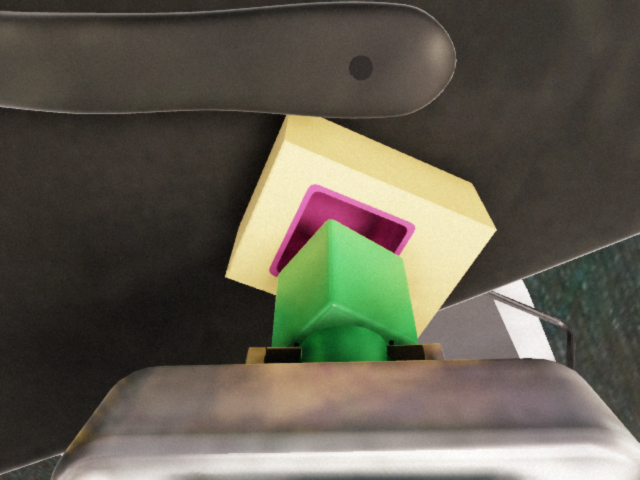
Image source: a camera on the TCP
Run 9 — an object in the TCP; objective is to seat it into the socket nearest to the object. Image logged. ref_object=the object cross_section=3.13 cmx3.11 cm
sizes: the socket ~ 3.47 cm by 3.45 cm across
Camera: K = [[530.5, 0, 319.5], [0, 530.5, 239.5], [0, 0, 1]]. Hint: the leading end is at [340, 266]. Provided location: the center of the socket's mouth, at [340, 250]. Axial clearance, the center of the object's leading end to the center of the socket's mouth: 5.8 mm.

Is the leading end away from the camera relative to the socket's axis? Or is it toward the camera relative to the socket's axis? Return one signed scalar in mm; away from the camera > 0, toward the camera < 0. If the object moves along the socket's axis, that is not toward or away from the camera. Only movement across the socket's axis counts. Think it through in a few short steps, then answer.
Leading end at [340, 266], socket at [340, 250]
Gap along the axis ≈ 5.8 mm
Pushed straight in, it lands at [339, 257]
Its miss has a component of 7.1 px away from the camera
Scale that way ≈ 2.45 px/mm
Offset = 7.1 / 2.45 = 2.9 mm
Answer: 2.9
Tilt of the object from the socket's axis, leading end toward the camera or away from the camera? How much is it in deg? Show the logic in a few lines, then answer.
Leading end at [340, 266]
30 mm back along its center line: [342, 337]
If it were straight, that would be at [342, 326]
The difference has a component of 11.7 px away from the camera
At about 2.64 px/mm, that's 11.7 / 2.64 = 4.4 mm
Its back end leans asin(4.4 / 30) = 8° that way, so its leading end points toward the camera
Answer: 8 deg toward
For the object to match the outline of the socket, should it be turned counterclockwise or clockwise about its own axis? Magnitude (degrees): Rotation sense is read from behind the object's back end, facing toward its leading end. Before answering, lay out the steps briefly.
Across its leading end, its midline runs from [301, 246] to [376, 285]
Matched to the socket, that would run from [296, 252] to [381, 280]
So it's rolled about 11° clockwise
Answer: 11 deg counterclockwise
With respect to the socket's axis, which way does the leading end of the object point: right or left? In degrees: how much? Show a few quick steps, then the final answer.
Leading end at [340, 266]
30 mm back along its center line: [342, 337]
If it were straight, that would be at [342, 326]
The difference has a component of 0.1 px right
At about 3.48 px/mm, that's 0.1 / 3.48 = 0.0 mm
Its back end leans asin(0.0 / 30) = 0° that way
Answer: 0 deg
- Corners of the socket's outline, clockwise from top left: [314, 189], [409, 228], [362, 303], [274, 271]
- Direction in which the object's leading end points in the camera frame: [0.00, -0.65, 0.76]
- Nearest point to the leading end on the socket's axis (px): [340, 259]
